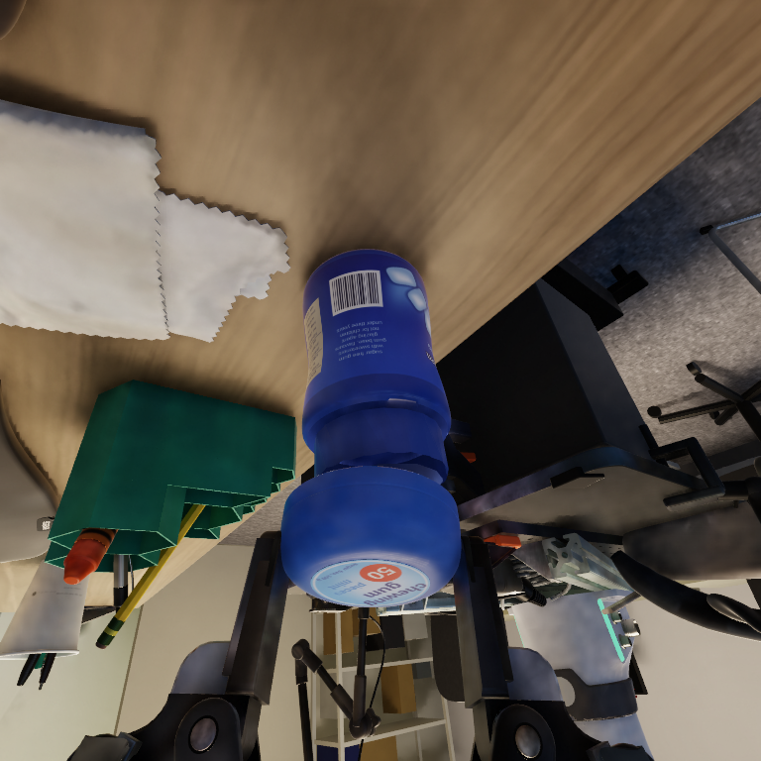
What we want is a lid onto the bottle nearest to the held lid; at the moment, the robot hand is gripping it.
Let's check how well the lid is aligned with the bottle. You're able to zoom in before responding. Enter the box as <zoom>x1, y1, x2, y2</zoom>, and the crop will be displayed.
<zoom>210, 340, 530, 660</zoom>
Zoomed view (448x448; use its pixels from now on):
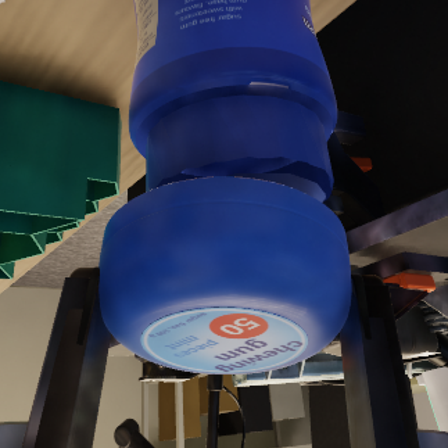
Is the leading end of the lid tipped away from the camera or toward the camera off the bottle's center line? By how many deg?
away, 12°
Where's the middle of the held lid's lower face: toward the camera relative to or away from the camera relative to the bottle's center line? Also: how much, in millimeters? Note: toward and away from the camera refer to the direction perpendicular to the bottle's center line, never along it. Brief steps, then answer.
Leading end at (225, 243), bottle at (242, 206)
Gap along the axis ≈ 12.1 mm
Pushed straight on, it lands at (221, 192)
Its miss has a component of 16.1 px toward the camera
Scale that way ≈ 1.45 px/mm
Offset = 16.1 / 1.45 = 11.1 mm
Final answer: toward, 11.1 mm
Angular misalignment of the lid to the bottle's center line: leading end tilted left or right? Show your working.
Leading end at (225, 243)
20 mm back along its center line: (225, 336)
If it were straight, that would be at (233, 341)
The difference has a component of 6.9 px left
At about 4.93 px/mm, that's 6.9 / 4.93 = 1.4 mm
Its rear end leans asin(1.4 / 20) = 4° that way, so its leading end points right
Final answer: right
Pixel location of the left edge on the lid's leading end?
(105, 247)
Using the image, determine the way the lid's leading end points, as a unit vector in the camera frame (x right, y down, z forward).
[-0.01, -0.69, 0.72]
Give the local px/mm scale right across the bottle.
3.9
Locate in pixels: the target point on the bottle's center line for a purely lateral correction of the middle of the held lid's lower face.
(247, 255)
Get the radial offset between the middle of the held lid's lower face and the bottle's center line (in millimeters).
12.1 mm
